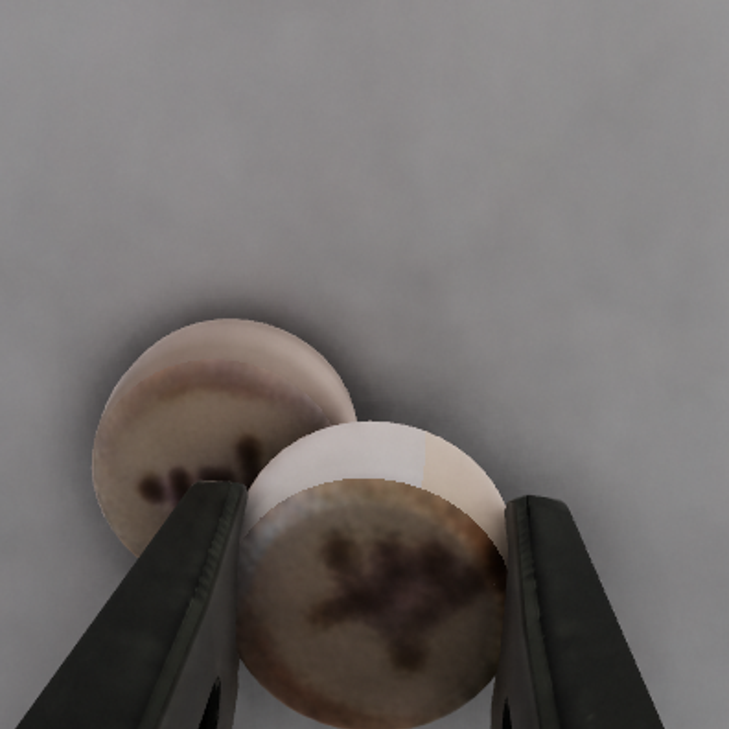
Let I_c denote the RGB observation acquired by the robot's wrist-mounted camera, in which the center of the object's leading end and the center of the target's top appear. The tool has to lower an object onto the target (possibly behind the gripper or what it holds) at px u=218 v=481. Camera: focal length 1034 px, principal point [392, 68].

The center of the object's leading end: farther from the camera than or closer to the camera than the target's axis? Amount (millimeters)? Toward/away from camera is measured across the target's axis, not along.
Farther, 1 mm
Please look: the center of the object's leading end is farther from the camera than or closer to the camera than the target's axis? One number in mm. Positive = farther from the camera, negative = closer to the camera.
1
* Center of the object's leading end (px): [375, 538]
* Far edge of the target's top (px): [197, 595]
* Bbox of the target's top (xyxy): [88, 360, 350, 596]
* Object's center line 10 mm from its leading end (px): [368, 613]
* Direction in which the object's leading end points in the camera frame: [0.04, -0.20, 0.98]
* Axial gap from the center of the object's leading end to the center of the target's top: 3 mm
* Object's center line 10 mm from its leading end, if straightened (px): [369, 612]
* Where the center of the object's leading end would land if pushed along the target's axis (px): [377, 519]
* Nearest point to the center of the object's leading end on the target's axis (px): [212, 499]
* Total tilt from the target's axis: 1.0 degrees
